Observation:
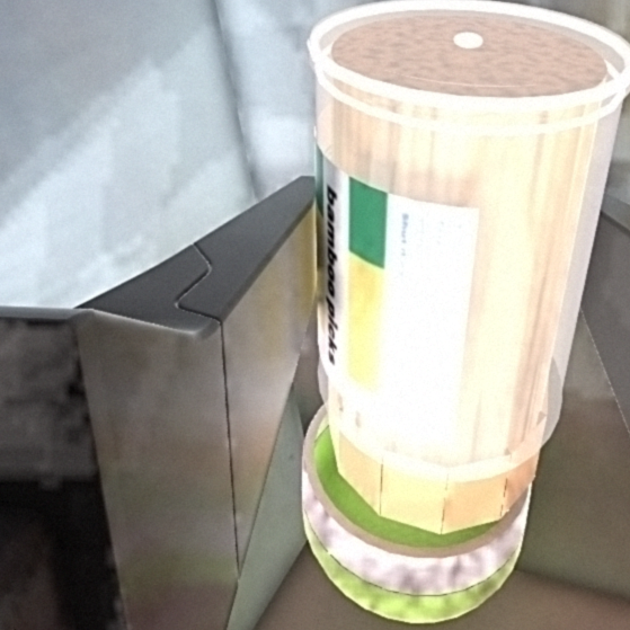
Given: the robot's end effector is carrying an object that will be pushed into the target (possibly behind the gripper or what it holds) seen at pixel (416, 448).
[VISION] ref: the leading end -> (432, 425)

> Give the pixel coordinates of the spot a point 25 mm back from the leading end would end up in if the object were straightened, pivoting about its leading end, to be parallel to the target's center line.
(443, 312)
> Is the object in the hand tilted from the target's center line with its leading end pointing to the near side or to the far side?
Far side
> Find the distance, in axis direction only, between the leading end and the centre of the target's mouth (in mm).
9.0 mm
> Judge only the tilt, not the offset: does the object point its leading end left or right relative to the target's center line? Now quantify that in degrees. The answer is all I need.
0°
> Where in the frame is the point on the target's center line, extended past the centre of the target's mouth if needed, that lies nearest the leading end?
(419, 412)
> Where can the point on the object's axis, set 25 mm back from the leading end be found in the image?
(442, 324)
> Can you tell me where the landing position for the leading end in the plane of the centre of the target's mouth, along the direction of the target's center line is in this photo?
(429, 463)
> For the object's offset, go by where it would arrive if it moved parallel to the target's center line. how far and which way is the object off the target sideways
2.7 mm right
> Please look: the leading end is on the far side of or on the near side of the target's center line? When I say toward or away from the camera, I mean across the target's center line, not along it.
Near side
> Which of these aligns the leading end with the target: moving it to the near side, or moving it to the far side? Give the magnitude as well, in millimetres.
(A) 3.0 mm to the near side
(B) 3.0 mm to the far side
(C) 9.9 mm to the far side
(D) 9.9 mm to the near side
B
